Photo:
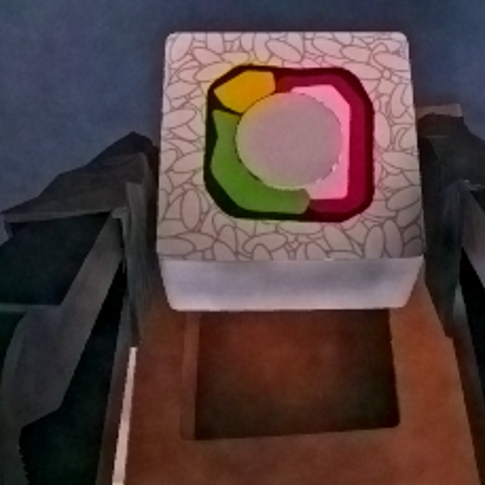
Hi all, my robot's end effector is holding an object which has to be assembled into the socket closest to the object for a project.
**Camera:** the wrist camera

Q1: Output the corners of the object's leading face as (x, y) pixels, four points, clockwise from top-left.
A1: [175, 103], [392, 102], [408, 308], [168, 311]
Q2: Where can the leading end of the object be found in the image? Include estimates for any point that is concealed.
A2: [286, 202]
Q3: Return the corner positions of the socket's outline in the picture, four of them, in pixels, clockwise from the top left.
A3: [189, 273], [384, 258], [401, 426], [178, 441]
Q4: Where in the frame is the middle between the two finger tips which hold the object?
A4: [285, 153]
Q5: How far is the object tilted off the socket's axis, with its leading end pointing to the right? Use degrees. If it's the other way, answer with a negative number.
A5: -4
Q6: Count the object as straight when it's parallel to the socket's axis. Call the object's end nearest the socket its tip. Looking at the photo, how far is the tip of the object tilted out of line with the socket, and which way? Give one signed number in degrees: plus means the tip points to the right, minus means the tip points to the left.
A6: -4°
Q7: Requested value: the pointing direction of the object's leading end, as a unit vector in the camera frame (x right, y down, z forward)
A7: [-0.05, 0.56, 0.83]
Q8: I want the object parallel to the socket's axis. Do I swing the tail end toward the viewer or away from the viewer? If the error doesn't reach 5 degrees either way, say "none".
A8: Away
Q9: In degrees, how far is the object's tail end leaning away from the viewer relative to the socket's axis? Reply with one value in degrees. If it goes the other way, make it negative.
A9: -20
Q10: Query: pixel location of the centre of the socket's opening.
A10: [287, 346]
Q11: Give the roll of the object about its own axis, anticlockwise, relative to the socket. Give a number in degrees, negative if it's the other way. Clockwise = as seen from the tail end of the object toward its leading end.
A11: 0
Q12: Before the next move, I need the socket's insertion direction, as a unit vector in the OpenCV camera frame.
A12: [0.08, 0.80, 0.60]
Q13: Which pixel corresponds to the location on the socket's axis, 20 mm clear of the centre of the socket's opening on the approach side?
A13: [275, 277]
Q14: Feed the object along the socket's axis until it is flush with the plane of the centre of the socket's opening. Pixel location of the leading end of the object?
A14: [305, 326]
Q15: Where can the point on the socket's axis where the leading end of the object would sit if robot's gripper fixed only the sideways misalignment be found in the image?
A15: [265, 222]
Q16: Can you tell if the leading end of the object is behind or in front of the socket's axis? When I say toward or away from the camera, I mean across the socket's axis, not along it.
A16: Behind
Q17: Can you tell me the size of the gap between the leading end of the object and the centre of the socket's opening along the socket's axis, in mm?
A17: 33.6
